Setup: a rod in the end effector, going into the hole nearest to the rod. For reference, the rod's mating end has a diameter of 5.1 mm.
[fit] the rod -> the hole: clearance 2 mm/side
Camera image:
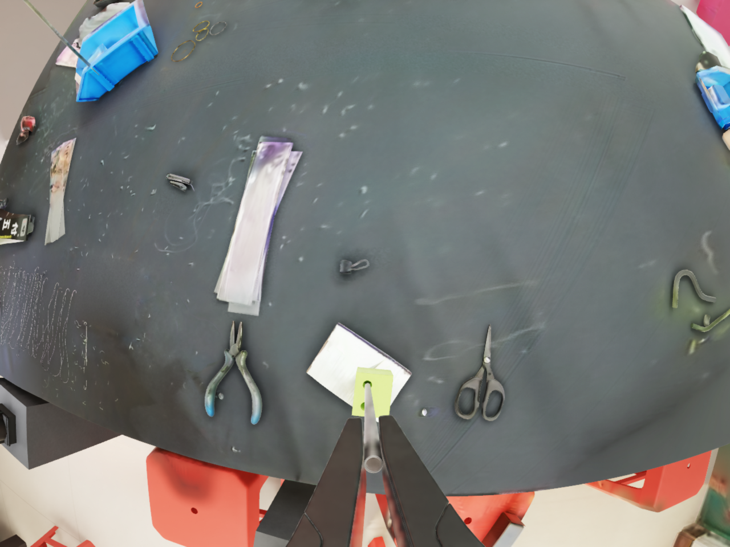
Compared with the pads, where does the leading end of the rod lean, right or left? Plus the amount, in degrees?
0 degrees
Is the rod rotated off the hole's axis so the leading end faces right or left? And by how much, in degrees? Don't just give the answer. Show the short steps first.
Leading end at (367, 385)
50 mm back along its center line: (367, 391)
If it were straight, that would be at (367, 396)
The difference has a component of 0.5 px right
At about 1.3 px/mm, that's 0.5 / 1.3 = 0.4 mm
Its rear end leans asin(0.4 / 50) = 0° that way
So: 0 degrees
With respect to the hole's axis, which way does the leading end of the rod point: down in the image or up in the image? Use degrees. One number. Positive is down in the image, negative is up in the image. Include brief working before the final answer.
Leading end at (367, 385)
50 mm back along its center line: (367, 391)
If it were straight, that would be at (367, 396)
The difference has a component of 5.3 px up in the image
At about 1.25 px/mm, that's 5.3 / 1.25 = 4.2 mm
Its rear end leans asin(4.2 / 50) = 5° that way, so its leading end points down in the image
So: 5
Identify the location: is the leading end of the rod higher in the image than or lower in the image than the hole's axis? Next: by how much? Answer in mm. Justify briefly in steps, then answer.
Leading end at (367, 385), hole at (367, 385)
Gap along the axis ≈ 26.2 mm
Pushed straight in, it lands at (367, 381)
Its miss has a component of 3.9 px up in the image
Scale that way ≈ 0.98 px/mm
Offset = 3.9 / 0.98 = 4.0 mm
So: 4.0 mm higher
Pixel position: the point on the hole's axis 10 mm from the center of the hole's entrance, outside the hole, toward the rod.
(367, 386)
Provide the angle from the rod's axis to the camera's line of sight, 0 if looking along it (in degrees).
5
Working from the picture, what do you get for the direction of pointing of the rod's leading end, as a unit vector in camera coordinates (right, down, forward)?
[0.00, 0.23, 0.97]
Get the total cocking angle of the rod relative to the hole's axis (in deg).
5
